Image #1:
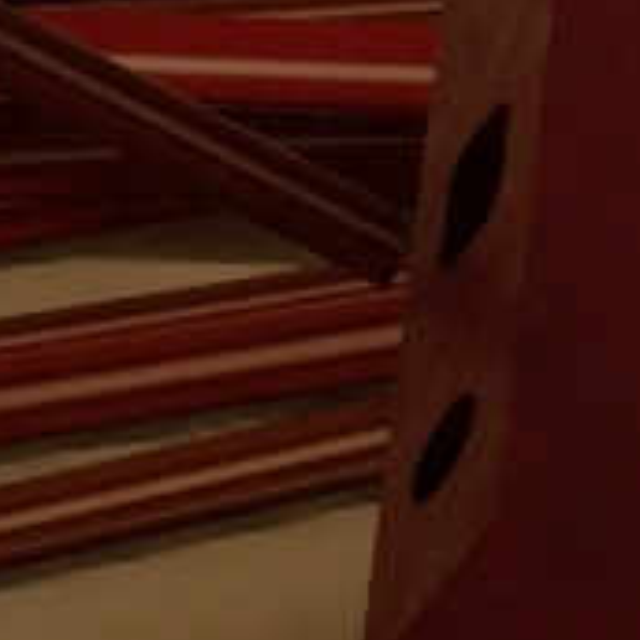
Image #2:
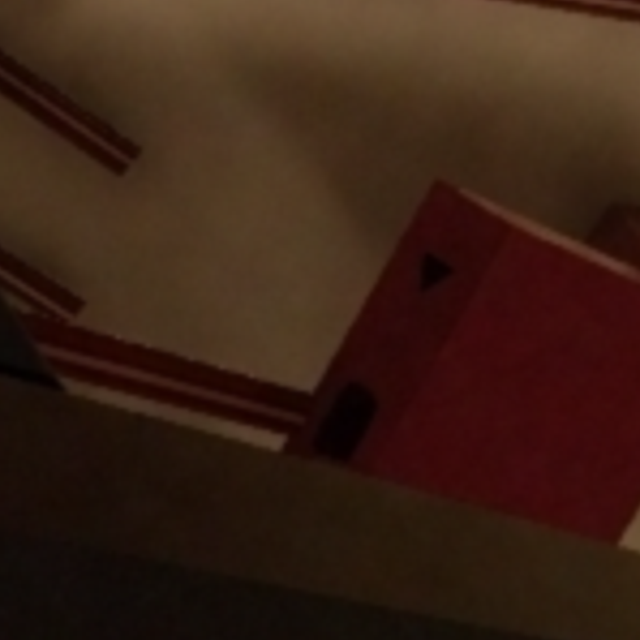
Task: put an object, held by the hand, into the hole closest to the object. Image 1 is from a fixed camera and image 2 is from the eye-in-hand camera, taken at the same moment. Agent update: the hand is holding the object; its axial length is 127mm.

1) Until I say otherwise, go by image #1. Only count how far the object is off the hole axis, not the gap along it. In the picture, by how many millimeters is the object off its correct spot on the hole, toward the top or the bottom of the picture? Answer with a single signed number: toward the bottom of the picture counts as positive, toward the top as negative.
+5.0 mm
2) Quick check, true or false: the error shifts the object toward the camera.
False
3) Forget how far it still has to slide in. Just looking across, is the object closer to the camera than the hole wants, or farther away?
farther away
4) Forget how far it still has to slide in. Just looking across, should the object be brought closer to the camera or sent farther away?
closer
